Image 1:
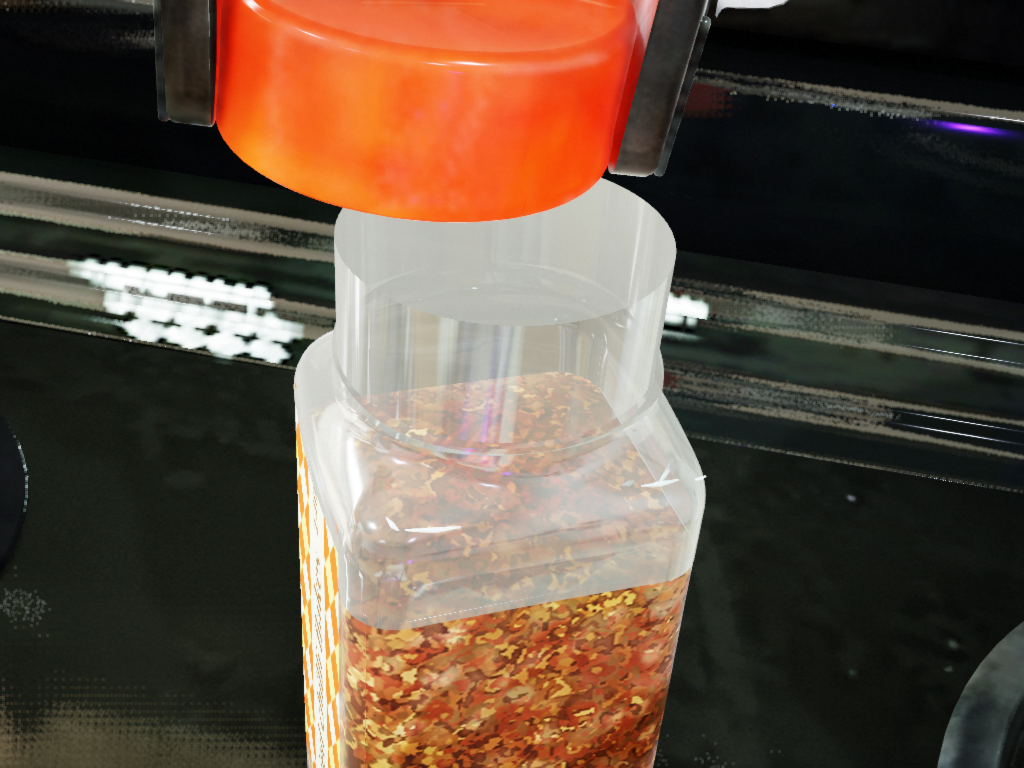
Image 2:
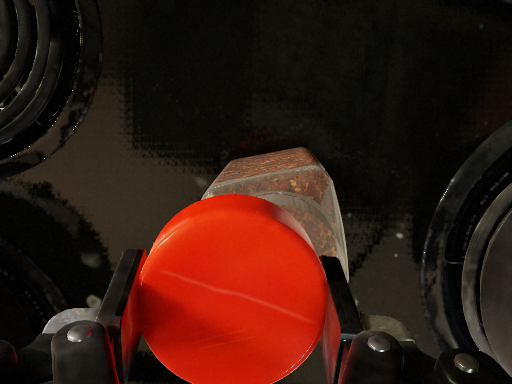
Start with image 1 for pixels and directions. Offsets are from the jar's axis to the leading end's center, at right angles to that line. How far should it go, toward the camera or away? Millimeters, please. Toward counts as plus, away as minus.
+3 mm
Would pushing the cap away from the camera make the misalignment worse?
Yes
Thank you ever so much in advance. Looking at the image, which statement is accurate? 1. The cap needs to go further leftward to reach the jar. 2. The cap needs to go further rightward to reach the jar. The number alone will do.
2
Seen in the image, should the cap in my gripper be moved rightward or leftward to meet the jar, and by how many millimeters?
Rightward, 14 mm
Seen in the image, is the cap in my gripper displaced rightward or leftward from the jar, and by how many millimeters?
Leftward, 14 mm
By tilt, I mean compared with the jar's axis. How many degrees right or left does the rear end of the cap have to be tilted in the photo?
5° left.
